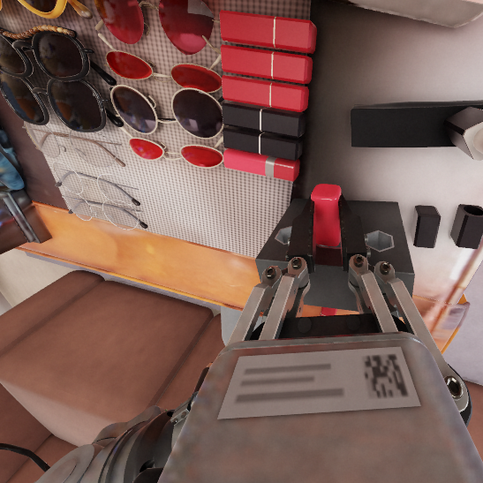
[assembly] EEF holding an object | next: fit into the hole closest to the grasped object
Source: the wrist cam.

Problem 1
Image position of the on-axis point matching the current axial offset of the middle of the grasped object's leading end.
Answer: (332, 236)

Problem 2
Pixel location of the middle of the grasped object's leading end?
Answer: (328, 236)

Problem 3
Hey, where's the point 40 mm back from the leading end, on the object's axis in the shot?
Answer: (326, 196)

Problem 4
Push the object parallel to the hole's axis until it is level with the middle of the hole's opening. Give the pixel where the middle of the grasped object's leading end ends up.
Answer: (328, 237)

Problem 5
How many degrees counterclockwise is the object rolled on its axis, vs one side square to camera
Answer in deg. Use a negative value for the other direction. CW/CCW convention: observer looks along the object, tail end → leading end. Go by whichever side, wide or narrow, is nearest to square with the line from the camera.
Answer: -16

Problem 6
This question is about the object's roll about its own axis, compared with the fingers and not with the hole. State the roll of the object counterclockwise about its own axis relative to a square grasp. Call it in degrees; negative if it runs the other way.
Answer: -15

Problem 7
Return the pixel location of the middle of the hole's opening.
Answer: (332, 237)
